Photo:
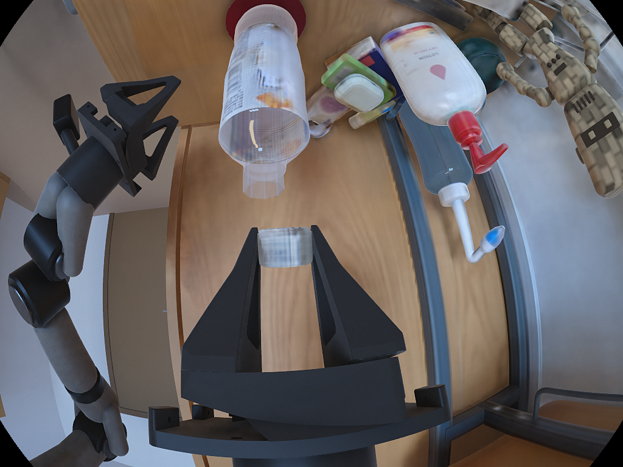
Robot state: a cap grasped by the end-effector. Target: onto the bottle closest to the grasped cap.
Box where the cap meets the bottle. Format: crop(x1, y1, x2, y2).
crop(210, 150, 350, 290)
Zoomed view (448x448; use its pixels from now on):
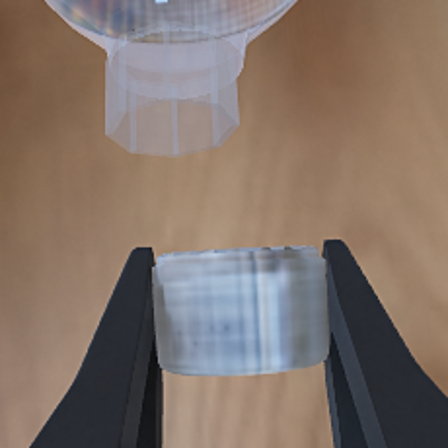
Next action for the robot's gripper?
Tilt the cap's tail end 16° toward the camera, pivoting on its leading end. Move the cap 10.2 mm left and 2.1 mm away from the camera. Then guide it straight on.
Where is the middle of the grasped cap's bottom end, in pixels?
x=237, y=250
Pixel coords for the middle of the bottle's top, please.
x=171, y=129
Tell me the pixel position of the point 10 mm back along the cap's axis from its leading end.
x=240, y=310
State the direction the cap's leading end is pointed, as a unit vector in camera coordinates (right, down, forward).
[-0.05, -1.00, 0.00]
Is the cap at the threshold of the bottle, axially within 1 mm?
no
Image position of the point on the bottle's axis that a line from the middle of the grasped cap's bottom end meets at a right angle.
x=177, y=257
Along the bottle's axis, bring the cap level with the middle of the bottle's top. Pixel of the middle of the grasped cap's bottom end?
x=228, y=121
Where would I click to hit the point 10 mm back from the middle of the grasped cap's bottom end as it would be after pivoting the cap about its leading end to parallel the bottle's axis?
x=242, y=308
